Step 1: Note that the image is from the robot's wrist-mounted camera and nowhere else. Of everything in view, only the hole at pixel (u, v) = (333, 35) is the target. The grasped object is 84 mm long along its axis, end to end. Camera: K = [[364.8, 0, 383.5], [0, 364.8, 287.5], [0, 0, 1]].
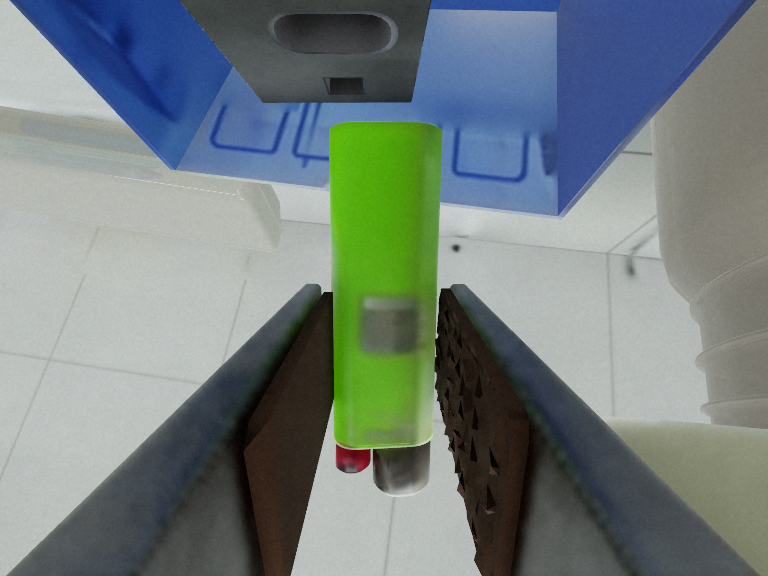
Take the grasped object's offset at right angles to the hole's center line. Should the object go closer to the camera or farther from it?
Farther

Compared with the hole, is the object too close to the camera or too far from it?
Too close

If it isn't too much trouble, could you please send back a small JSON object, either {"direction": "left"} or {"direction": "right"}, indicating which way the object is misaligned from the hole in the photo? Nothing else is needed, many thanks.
{"direction": "right"}
